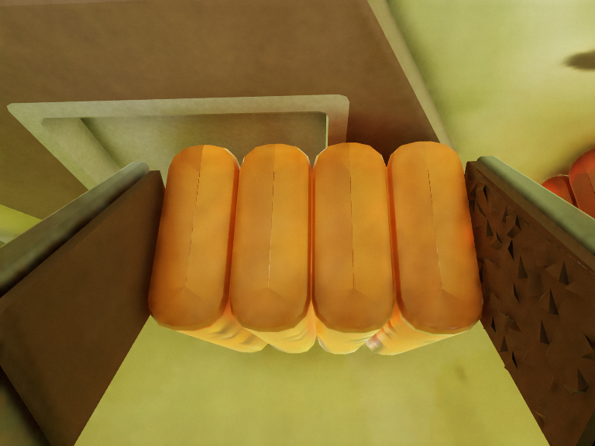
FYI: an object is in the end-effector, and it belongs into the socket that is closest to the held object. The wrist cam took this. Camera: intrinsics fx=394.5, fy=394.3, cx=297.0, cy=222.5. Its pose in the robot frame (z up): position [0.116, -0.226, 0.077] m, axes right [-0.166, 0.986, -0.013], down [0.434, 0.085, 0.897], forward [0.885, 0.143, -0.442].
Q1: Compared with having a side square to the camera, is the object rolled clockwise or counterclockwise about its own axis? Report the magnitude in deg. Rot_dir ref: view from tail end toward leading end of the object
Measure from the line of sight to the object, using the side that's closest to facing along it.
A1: Counterclockwise, 1°

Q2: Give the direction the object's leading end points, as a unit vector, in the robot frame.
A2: [-0.08, -0.01, -1.00]

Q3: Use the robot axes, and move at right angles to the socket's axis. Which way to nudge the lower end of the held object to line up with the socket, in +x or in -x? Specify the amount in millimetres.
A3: +x, 10.6 mm

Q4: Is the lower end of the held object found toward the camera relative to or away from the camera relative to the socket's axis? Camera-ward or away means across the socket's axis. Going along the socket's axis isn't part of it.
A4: Toward

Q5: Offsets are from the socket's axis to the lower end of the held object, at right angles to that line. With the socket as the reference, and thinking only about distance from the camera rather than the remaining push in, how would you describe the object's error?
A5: Closer to the camera than the target

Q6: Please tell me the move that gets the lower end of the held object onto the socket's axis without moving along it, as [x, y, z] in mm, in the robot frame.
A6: [10.6, -29.5, 0.0]

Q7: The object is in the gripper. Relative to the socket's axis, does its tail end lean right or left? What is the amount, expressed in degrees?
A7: 0°

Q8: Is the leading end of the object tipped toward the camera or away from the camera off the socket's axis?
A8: Toward

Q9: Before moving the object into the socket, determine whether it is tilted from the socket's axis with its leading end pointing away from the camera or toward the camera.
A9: Toward
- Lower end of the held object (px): [315, 205]
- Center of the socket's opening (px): [217, 196]
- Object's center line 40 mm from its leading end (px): [314, 346]
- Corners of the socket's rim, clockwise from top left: [35, 118], [328, 110], [324, 242], [154, 244]
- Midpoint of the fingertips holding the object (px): [309, 217]
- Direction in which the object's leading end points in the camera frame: [0.02, -0.93, 0.37]
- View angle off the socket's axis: 61°
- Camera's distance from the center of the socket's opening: 12.8 cm
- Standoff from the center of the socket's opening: 5.8 mm
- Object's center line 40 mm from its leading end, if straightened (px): [316, 344]
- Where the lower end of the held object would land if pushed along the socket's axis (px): [315, 188]
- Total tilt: 5°
